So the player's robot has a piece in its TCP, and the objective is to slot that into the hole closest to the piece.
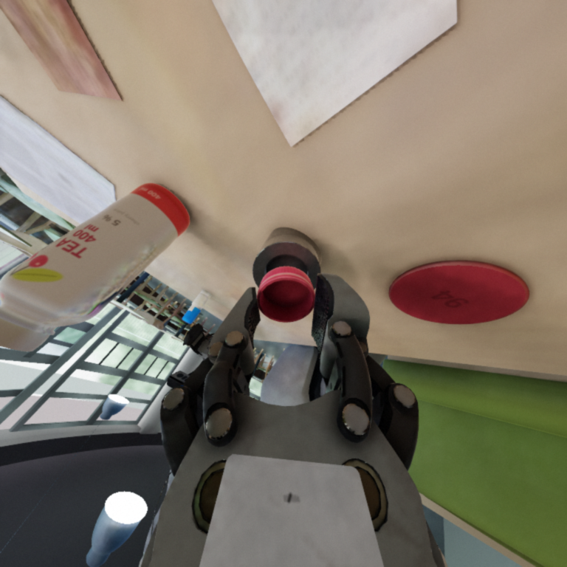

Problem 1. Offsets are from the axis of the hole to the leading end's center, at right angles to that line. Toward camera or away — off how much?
7.9 mm toward the camera.
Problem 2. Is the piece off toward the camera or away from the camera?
toward the camera
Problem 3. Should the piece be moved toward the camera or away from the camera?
away from the camera
